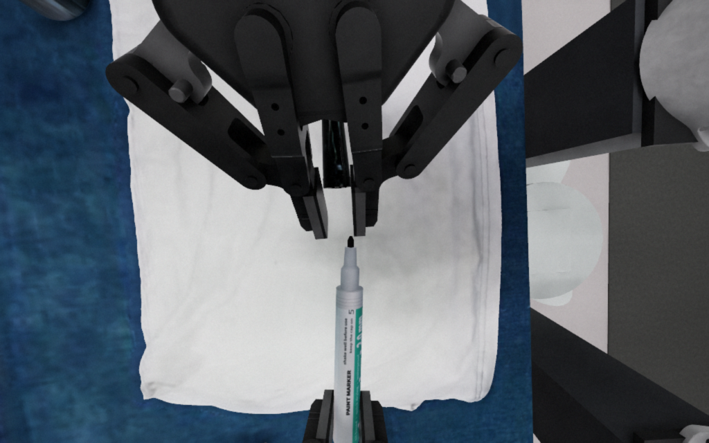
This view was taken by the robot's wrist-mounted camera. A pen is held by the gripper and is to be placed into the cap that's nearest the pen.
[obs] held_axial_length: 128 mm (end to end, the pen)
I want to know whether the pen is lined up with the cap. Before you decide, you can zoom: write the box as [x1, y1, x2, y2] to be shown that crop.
[290, 170, 410, 290]
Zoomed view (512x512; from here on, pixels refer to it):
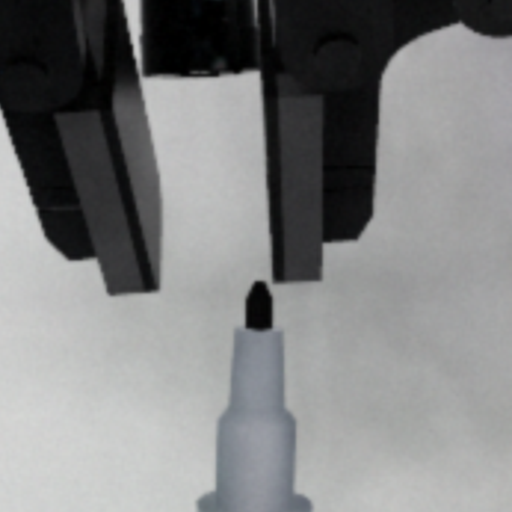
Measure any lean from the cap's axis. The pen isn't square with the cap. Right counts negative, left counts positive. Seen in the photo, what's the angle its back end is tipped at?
5.2°
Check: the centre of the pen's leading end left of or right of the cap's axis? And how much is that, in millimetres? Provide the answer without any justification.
Right, 6.0 mm
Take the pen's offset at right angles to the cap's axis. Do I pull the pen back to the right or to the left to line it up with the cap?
left
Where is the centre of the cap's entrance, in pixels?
[202, 74]
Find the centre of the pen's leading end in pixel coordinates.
[260, 281]
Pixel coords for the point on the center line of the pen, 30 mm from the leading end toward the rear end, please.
[255, 492]
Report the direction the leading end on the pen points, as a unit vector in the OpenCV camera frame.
[0.02, -1.00, -0.06]
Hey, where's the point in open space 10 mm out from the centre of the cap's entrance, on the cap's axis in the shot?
[207, 147]
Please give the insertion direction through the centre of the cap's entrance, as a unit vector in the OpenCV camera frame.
[-0.07, -0.99, -0.08]
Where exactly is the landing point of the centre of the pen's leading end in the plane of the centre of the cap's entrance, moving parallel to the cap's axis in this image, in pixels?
[245, 71]
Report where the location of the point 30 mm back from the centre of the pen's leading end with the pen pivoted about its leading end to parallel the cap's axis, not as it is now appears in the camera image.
[274, 490]
